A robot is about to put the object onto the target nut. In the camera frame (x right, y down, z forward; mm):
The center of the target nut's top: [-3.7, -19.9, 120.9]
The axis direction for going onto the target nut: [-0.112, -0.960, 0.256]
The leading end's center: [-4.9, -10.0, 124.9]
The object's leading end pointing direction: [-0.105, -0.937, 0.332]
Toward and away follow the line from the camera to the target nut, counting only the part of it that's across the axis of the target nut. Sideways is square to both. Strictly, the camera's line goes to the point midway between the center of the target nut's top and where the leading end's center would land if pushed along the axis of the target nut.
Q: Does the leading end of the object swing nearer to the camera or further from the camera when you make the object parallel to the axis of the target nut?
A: Nearer

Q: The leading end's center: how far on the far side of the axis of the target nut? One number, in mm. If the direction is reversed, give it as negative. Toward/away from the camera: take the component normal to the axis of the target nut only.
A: 6

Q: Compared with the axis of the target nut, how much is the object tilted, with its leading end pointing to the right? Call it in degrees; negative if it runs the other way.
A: 0

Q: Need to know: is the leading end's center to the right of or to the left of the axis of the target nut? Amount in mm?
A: Left, 2 mm
